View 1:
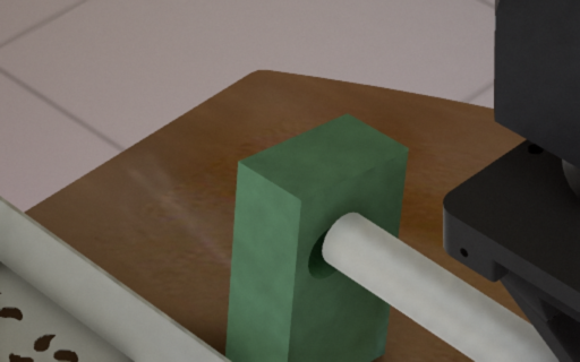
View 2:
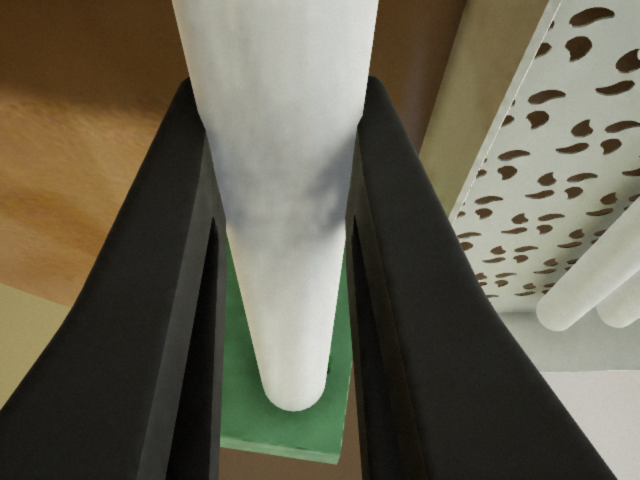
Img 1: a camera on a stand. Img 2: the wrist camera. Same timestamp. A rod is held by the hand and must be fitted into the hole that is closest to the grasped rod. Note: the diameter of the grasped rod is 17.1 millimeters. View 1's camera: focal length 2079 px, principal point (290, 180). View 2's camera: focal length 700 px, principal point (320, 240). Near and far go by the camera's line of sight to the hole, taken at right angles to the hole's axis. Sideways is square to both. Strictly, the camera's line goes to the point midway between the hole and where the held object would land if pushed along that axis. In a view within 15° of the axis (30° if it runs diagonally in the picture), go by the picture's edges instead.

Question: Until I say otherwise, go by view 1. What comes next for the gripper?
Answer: Move the rod 5.5 mm down in the image and 4.3 mm away from the camera. Then push it straight in.
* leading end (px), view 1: (343, 238)
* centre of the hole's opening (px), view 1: (330, 251)
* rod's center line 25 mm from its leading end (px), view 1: (403, 278)
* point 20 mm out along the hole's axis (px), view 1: (378, 282)
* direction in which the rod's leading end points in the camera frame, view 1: [-0.69, -0.44, 0.58]
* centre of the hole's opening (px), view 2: (299, 358)
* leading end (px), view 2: (294, 379)
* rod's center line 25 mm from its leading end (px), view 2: (292, 355)
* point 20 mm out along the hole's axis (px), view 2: (298, 339)
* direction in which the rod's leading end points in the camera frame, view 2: [-0.02, 0.41, 0.91]
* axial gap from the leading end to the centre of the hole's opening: 4.2 mm
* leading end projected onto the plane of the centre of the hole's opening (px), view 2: (294, 382)
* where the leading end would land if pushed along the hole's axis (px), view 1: (332, 231)
